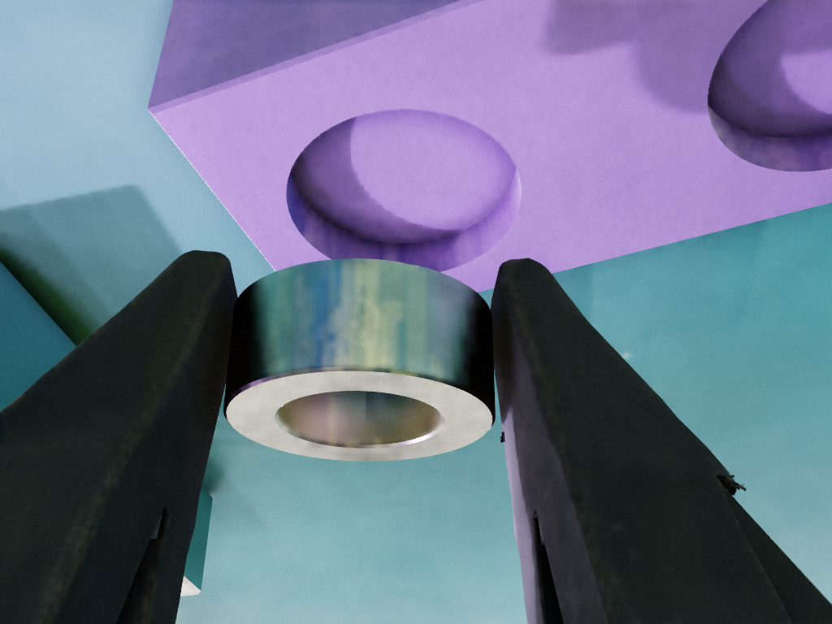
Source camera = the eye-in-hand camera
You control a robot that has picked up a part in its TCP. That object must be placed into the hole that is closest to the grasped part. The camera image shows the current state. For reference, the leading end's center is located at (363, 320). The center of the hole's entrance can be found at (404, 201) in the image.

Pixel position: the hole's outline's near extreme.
(406, 109)
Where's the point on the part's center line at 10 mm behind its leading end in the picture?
(360, 417)
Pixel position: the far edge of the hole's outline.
(402, 276)
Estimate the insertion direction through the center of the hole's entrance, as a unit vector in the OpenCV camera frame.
[-0.02, -0.79, 0.61]
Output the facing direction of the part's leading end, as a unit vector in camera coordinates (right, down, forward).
[0.01, -0.90, 0.44]
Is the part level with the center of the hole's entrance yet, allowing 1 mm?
No
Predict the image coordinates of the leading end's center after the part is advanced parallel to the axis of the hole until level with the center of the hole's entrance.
(367, 126)
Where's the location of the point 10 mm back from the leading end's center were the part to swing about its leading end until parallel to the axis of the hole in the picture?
(362, 407)
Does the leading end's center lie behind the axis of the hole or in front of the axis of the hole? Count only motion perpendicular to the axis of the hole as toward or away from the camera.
In front
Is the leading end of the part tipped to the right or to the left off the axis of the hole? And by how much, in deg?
1.2° right
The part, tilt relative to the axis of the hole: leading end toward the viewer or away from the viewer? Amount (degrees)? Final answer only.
11.5° toward
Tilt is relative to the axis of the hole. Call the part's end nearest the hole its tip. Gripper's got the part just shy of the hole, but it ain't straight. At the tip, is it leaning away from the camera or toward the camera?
Toward
